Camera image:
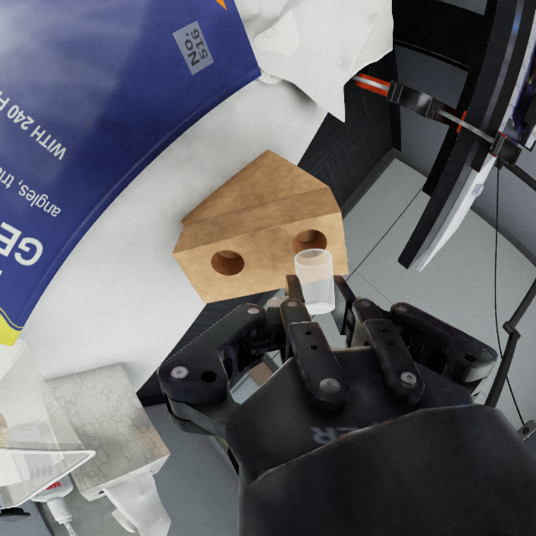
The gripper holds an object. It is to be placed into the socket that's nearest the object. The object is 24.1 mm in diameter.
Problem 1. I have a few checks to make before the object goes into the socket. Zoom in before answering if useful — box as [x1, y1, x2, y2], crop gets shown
[230, 170, 380, 320]
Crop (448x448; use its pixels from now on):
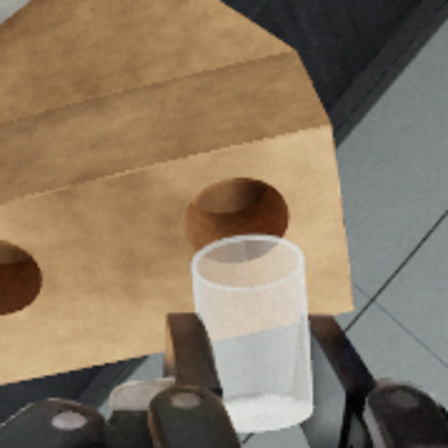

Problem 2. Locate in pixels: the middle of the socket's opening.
(236, 222)

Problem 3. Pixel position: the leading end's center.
(247, 262)

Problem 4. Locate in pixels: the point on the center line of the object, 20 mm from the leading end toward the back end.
(254, 349)

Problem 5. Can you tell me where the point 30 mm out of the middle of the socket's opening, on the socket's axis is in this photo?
(255, 310)

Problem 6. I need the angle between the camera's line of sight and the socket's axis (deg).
38

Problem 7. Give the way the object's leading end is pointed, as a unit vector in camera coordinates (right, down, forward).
[0.01, -0.89, 0.45]

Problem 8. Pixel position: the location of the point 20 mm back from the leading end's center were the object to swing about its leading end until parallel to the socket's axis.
(261, 327)

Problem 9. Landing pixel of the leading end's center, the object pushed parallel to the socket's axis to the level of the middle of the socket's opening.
(236, 214)

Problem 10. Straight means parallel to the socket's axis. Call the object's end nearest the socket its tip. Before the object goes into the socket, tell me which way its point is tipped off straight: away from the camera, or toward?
Toward

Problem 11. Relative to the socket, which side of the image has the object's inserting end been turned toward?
Right

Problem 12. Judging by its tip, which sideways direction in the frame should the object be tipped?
Left

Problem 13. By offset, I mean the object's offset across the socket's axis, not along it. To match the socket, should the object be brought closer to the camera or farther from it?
Farther

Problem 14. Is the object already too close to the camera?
Yes

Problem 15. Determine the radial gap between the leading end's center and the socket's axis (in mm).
2.2
